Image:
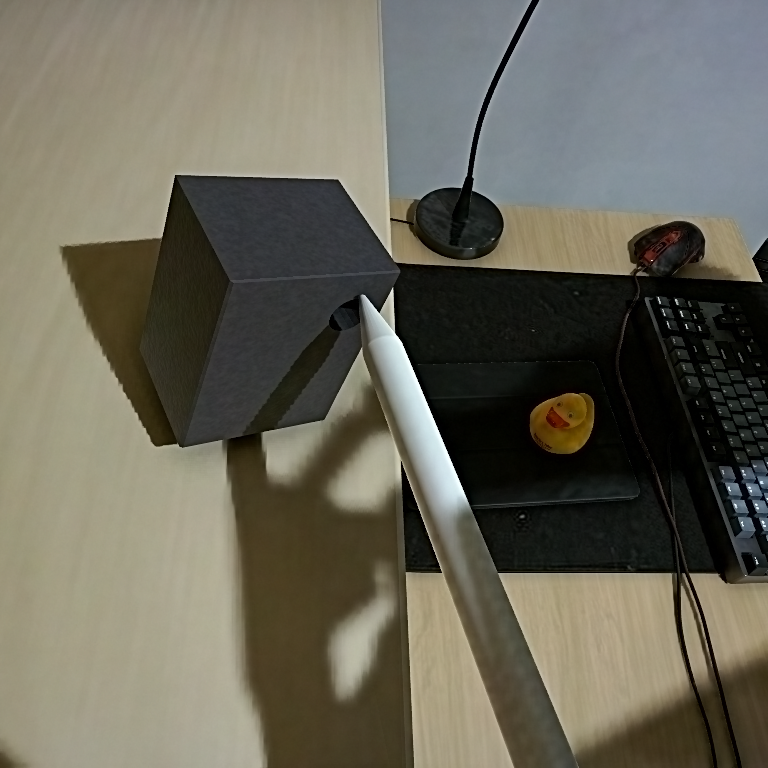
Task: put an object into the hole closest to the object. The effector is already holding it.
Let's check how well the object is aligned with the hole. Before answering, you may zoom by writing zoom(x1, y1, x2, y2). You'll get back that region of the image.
zoom(250, 190, 450, 390)
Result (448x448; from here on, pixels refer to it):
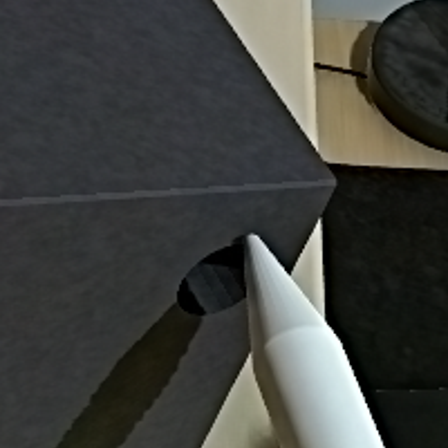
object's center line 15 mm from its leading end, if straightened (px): (317, 345)
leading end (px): (249, 238)
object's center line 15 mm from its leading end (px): (291, 343)
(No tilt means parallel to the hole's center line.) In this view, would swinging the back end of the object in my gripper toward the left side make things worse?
Yes
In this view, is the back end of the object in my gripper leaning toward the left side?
Yes
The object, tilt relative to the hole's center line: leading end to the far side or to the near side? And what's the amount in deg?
9 deg to the far side
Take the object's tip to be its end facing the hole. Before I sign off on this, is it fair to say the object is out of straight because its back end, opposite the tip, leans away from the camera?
No
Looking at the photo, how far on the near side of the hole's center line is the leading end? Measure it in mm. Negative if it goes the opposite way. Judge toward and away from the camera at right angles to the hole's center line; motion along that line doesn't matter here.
+5
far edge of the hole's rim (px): (237, 303)
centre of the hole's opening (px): (222, 280)
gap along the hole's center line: 1 mm
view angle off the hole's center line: 56 deg
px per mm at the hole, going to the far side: 5.3
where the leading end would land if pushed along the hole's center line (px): (245, 231)
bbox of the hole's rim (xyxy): [177, 243, 268, 315]
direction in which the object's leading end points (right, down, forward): [-0.29, -0.75, 0.59]
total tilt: 12 deg
